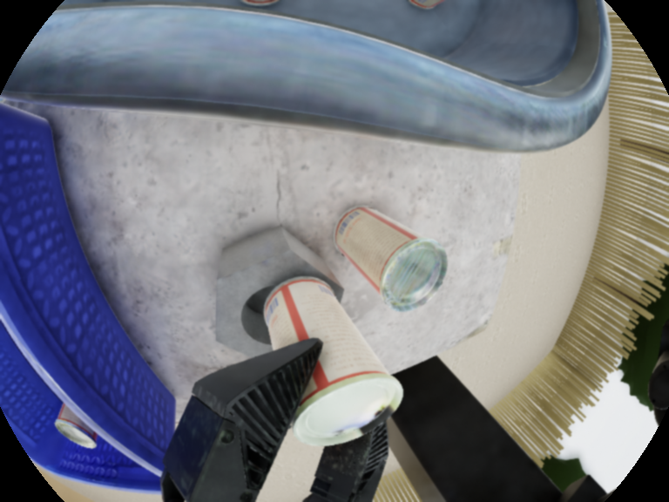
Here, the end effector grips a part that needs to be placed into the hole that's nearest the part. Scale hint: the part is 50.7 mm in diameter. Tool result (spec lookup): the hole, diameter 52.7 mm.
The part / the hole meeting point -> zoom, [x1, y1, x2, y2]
[150, 220, 420, 490]
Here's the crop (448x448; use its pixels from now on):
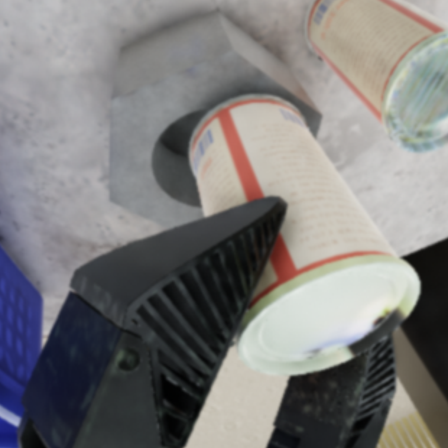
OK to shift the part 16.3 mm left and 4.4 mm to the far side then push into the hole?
Yes. It's already straight, so go ahead.
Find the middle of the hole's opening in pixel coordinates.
(213, 162)
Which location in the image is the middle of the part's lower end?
(250, 148)
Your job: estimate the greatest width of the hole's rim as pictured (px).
123 px
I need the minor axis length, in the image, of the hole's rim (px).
98 px
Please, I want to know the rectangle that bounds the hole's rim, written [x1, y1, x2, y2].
[151, 107, 273, 207]
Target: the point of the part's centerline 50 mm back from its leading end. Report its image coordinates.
(287, 233)
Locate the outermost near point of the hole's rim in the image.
(196, 110)
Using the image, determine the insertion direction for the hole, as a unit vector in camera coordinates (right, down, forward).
[-0.33, -0.38, 0.87]
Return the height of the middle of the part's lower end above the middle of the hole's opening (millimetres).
4.3 mm
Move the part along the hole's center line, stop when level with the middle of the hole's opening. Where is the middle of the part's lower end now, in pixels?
(248, 143)
